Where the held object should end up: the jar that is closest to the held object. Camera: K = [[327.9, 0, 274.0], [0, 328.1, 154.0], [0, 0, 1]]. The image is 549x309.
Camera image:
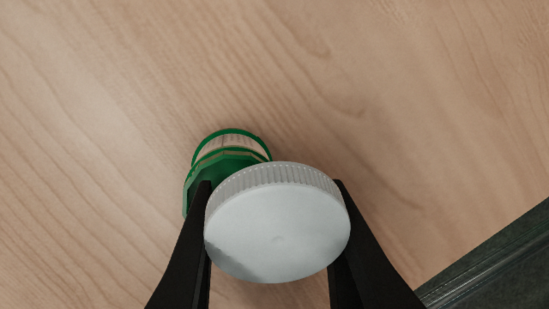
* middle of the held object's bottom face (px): [275, 216]
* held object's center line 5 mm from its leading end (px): [277, 229]
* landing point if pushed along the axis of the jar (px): [269, 198]
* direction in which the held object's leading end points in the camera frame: [-0.09, -0.58, 0.81]
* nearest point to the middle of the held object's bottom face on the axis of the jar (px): [234, 223]
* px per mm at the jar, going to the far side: 2.8

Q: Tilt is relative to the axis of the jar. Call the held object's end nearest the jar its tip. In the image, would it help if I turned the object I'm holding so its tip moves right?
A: No

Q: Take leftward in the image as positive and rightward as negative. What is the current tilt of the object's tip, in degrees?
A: -5°

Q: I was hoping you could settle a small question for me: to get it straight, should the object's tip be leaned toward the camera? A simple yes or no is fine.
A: No

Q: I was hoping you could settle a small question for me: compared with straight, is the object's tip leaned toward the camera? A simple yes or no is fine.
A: Yes
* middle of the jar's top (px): [233, 204]
